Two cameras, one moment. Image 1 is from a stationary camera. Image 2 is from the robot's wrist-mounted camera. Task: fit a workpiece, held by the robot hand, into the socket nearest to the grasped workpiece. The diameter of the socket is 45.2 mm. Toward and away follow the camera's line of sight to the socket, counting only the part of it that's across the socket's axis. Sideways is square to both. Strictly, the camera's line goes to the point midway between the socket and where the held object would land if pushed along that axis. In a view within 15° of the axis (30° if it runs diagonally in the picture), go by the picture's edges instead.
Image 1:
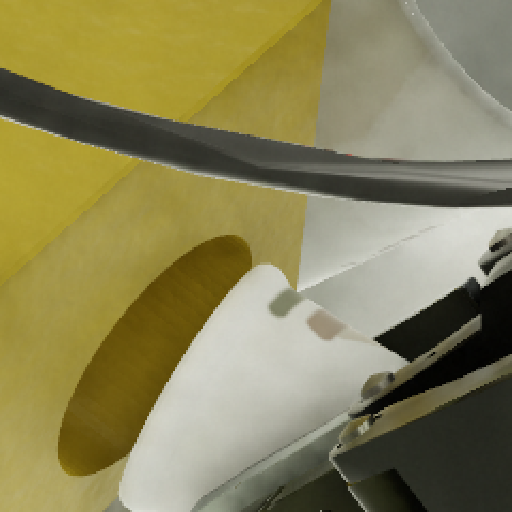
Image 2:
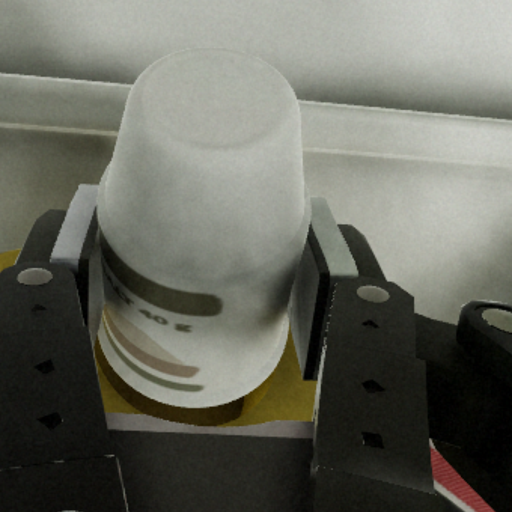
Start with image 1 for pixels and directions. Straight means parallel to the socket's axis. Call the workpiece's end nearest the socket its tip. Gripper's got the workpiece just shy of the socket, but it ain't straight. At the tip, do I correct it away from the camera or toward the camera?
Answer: Away

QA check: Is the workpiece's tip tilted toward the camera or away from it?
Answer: The tip is tilted 10.2° toward the camera.

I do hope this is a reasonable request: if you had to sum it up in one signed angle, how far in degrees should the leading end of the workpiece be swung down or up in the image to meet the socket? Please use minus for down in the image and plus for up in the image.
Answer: +5.7°

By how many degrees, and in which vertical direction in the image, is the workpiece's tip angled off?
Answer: 5.7° down

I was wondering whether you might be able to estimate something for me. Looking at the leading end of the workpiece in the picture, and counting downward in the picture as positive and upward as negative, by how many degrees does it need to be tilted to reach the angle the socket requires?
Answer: -5.7°
